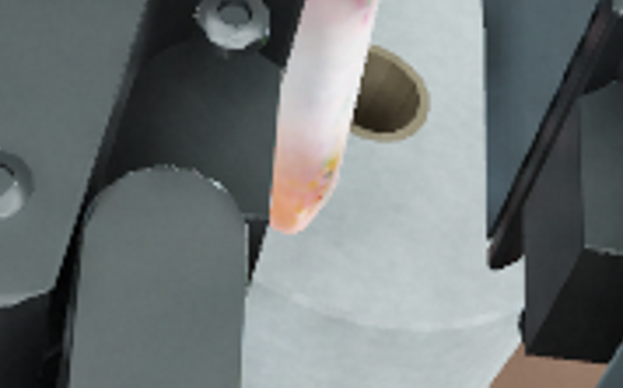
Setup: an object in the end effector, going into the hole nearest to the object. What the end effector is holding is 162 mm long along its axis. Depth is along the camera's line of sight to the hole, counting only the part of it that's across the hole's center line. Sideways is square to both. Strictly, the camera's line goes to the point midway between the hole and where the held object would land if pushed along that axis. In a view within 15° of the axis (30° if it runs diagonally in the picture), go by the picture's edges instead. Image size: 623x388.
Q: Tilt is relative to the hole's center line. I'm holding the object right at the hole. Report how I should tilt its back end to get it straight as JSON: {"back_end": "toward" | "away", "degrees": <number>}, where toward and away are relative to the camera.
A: {"back_end": "toward", "degrees": 5.5}
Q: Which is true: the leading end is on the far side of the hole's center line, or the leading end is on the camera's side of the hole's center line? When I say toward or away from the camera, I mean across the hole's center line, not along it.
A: camera's side
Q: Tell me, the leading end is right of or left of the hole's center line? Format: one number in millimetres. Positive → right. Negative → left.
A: -1
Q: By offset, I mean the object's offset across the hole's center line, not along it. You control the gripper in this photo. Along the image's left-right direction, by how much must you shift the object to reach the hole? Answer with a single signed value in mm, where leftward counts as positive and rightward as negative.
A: -1 mm
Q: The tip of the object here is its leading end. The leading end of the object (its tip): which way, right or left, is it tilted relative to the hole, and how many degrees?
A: Right, 12.5°
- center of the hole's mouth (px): (373, 91)
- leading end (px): (286, 216)
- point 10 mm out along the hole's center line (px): (407, 29)
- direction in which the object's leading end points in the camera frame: [-0.19, 0.85, 0.49]
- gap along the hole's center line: 5 mm
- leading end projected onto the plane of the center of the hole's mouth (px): (270, 245)
